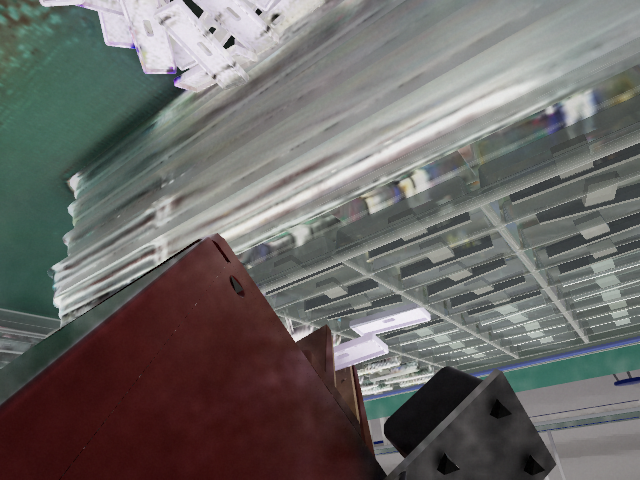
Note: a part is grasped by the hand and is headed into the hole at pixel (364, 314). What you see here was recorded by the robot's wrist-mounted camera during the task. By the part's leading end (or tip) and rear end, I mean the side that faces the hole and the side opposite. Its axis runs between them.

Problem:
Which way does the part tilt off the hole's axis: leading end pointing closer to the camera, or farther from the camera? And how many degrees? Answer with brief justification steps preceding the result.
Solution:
Leading end at [341, 352]
10 mm back along its center line: [342, 376]
If it were straight, that would be at [345, 378]
The difference has a component of 1.5 px closer to the camera
At about 0.52 px/mm, that's 1.5 / 0.52 = 2.9 mm
Its rear end leans asin(2.9 / 10) = 17° that way, so its leading end points farther from the camera
Answer: farther, 17°
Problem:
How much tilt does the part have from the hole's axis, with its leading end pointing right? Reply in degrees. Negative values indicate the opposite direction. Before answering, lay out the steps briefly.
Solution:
Leading end at [341, 352]
10 mm back along its center line: [342, 376]
If it were straight, that would be at [345, 378]
The difference has a component of 2.6 px left
At about 2.6 px/mm, that's 2.6 / 2.6 = 1.0 mm
Its rear end leans asin(1.0 / 10) = 6° that way, so its leading end points right
Answer: 6
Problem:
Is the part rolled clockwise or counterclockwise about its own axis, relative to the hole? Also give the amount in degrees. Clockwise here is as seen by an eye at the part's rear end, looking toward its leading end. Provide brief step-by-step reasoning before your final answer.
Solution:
Across its leading end, its midline runs from [306, 365] to [380, 338]
Matched to the hole, that would run from [306, 365] to [381, 339]
So it's rolled about 1° counterclockwise
Answer: counterclockwise, 1°
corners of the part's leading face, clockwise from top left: [297, 359], [372, 331], [388, 345], [315, 371]
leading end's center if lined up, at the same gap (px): [369, 349]
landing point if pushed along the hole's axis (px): [337, 318]
